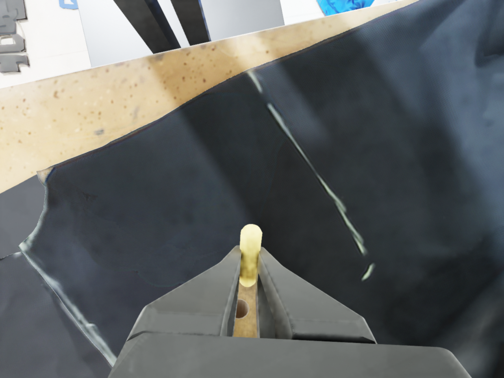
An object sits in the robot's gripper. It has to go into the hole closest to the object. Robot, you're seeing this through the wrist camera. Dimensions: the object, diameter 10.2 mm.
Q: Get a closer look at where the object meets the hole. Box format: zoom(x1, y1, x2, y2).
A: zoom(180, 220, 290, 330)
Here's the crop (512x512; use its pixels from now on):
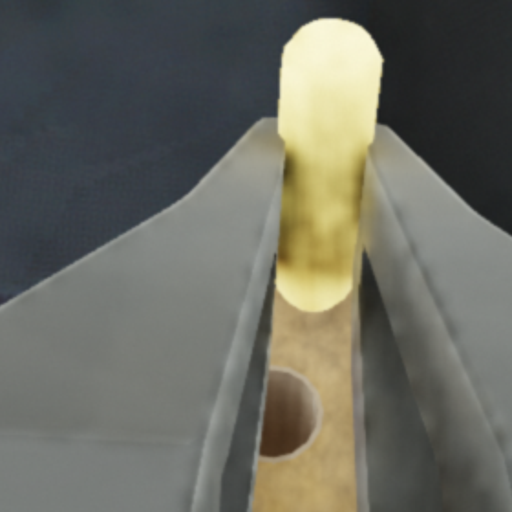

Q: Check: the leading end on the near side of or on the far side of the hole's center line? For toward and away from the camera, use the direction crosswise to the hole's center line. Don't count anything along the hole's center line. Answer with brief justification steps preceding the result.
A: Leading end at x=312, y=289, hole at x=271, y=412
Gap along the axis ≈ 14.6 mm
Pushed straight in, it lands at x=307, y=364
Its miss has a component of 49.0 px to the far side
Scale that way ≈ 7.53 px/mm
Offset = 49.0 / 7.53 = 6.5 mm
Final answer: far side

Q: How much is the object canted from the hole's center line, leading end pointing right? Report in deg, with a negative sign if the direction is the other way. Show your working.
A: Leading end at x=312, y=289
30 mm back along its center line: x=328, y=104
If it were straight, that would be at x=324, y=105
The difference has a component of 3.5 px right
At about 9.48 px/mm, that's 3.5 / 9.48 = 0.4 mm
Its tail end leans asin(0.4 / 30) = 1° that way, so its leading end points left
Final answer: -1

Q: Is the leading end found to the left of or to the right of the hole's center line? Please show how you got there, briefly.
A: Leading end at x=312, y=289, hole at x=271, y=412
Gap along the axis ≈ 14.6 mm
Pushed straight in, it lands at x=307, y=364
Its miss has a component of 32.8 px right
Scale that way ≈ 8.08 px/mm
Offset = 32.8 / 8.08 = 4.1 mm
Final answer: right

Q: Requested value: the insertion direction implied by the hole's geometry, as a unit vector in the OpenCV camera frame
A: [-0.05, 0.85, 0.53]

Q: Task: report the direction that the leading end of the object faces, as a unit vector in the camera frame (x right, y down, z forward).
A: [-0.07, 0.85, 0.52]

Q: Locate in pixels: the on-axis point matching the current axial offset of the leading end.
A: x=275, y=336
